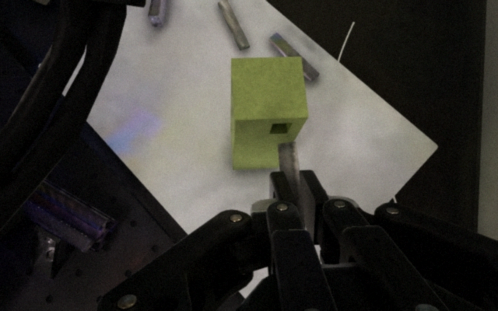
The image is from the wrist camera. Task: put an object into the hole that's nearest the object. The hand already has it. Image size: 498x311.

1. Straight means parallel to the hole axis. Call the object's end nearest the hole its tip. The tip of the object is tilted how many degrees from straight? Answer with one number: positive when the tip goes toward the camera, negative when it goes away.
-5°
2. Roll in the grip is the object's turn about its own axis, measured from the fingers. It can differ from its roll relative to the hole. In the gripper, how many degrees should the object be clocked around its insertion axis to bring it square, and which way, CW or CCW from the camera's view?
13° CW
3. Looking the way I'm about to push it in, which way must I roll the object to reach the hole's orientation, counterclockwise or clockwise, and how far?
Clockwise, 15°.
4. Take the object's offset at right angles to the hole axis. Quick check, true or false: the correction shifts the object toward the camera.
True
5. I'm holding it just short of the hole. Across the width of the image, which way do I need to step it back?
To the left.
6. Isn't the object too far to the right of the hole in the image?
Yes
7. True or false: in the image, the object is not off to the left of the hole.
True
